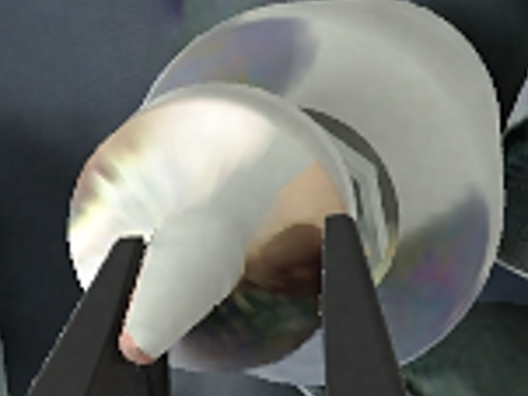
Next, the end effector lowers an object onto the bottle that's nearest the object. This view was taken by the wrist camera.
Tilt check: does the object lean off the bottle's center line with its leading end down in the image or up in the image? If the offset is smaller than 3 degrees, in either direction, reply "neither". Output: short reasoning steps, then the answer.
Leading end at (226, 208)
30 mm back along its center line: (168, 300)
If it were straight, that would be at (167, 261)
The difference has a component of 39.8 px down in the image
At about 8.57 px/mm, that's 39.8 / 8.57 = 4.6 mm
Its tail end leans asin(4.6 / 30) = 9° that way, so its leading end points up in the image
Final answer: Up
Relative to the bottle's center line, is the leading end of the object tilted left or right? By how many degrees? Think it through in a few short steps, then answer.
Leading end at (226, 208)
30 mm back along its center line: (168, 300)
If it were straight, that would be at (167, 261)
The difference has a component of 0.1 px left
At about 8.39 px/mm, that's 0.1 / 8.39 = 0.0 mm
Its tail end leans asin(0.0 / 30) = 0° that way
Final answer: 0 degrees
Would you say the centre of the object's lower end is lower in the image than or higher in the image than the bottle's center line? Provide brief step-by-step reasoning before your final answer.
Leading end at (226, 208), bottle at (275, 232)
Gap along the axis ≈ 5.8 mm
Pushed straight on, it lands at (235, 200)
Its miss has a component of 31.3 px up in the image
Scale that way ≈ 6.79 px/mm
Offset = 31.3 / 6.79 = 4.6 mm
Final answer: Higher
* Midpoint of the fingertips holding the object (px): (242, 251)
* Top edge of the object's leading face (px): (221, 80)
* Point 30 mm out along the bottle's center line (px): (229, 289)
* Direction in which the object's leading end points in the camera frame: [0.17, -0.21, 0.96]
